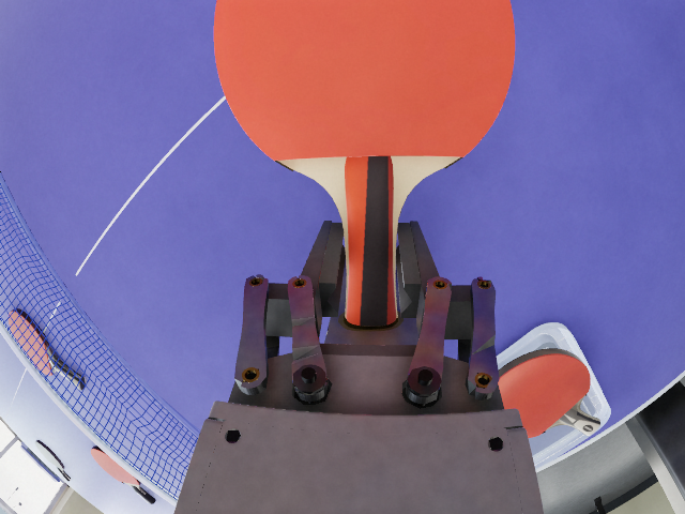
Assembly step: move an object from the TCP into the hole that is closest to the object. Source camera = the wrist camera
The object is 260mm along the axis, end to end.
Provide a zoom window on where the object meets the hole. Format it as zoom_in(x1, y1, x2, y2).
zoom_in(240, 130, 470, 360)
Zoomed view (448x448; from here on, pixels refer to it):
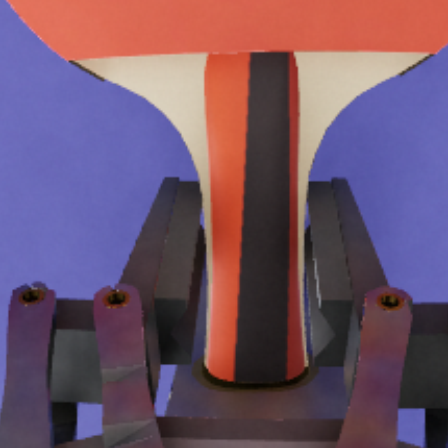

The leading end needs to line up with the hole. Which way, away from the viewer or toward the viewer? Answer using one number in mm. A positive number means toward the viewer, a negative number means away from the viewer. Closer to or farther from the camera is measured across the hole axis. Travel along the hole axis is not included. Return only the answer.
0.1

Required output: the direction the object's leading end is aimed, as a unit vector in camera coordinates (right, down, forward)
[0.05, 0.89, 0.46]

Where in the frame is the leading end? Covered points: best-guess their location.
(256, 362)

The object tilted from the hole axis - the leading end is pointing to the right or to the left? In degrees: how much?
left, 1.0 degrees

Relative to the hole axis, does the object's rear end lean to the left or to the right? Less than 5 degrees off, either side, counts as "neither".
neither

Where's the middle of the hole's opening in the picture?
(255, 367)

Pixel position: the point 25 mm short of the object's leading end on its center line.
(255, 299)

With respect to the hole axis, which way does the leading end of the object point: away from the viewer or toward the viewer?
away

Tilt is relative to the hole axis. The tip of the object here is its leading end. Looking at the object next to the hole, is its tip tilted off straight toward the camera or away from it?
Its tip is tilted off away from the camera.

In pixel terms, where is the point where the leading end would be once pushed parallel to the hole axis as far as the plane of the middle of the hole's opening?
(256, 367)

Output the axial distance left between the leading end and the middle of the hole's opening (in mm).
2.2 mm

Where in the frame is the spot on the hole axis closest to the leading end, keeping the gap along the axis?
(255, 362)
